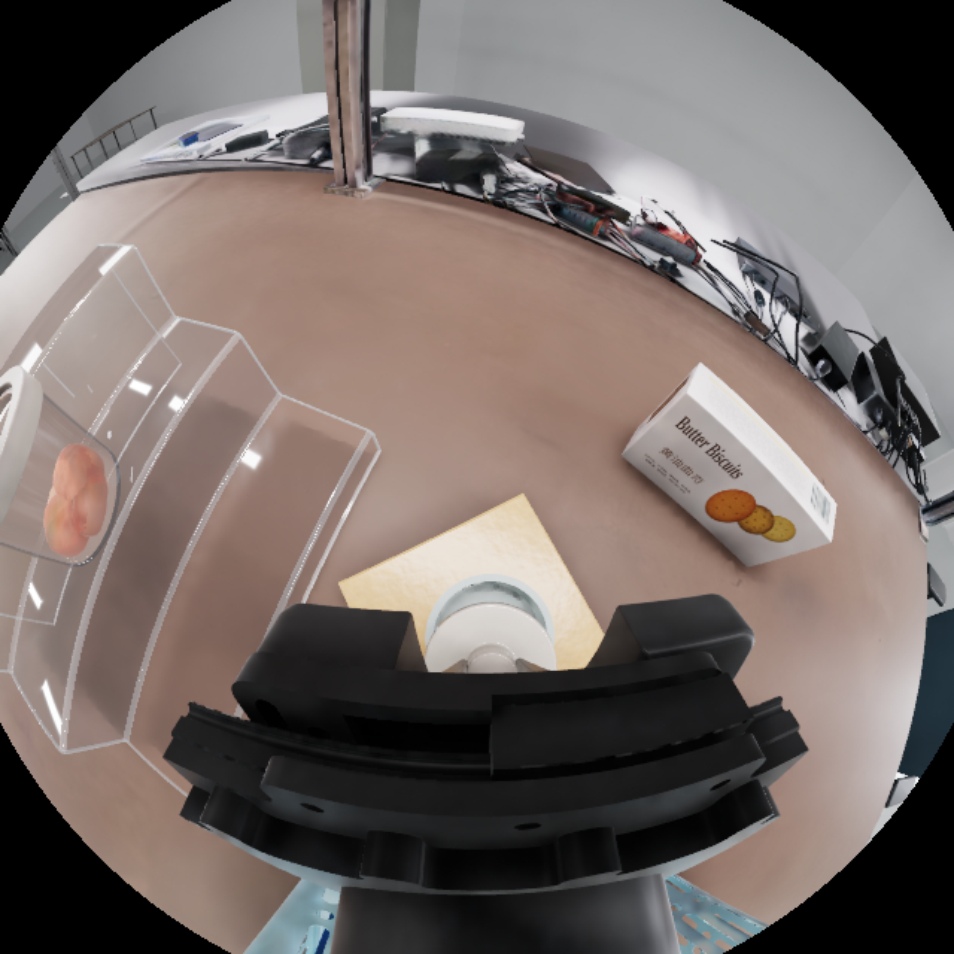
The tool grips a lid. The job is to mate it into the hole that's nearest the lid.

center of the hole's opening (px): x=491, y=637
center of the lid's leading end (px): x=490, y=665
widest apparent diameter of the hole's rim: 114 px
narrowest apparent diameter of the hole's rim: 111 px
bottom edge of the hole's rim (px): x=491, y=692
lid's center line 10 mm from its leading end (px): x=491, y=669
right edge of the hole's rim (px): x=547, y=635
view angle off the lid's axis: 9°
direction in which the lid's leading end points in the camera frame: [0.01, 0.34, 0.94]

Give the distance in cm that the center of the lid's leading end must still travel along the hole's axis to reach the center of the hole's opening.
Can't tell exactly from nearly end-on: roughly 2.60 to 4.80 cm. A look from the side would settle it.
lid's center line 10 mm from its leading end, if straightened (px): x=493, y=668
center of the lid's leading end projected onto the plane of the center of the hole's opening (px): x=481, y=657

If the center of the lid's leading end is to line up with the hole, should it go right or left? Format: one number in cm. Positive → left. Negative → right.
-0.58

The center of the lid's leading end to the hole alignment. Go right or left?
right

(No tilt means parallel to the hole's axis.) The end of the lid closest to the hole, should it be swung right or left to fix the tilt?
It should be swung left.

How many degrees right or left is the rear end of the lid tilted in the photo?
7° left.

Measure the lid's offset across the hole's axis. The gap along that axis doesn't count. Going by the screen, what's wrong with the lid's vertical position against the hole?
It's low
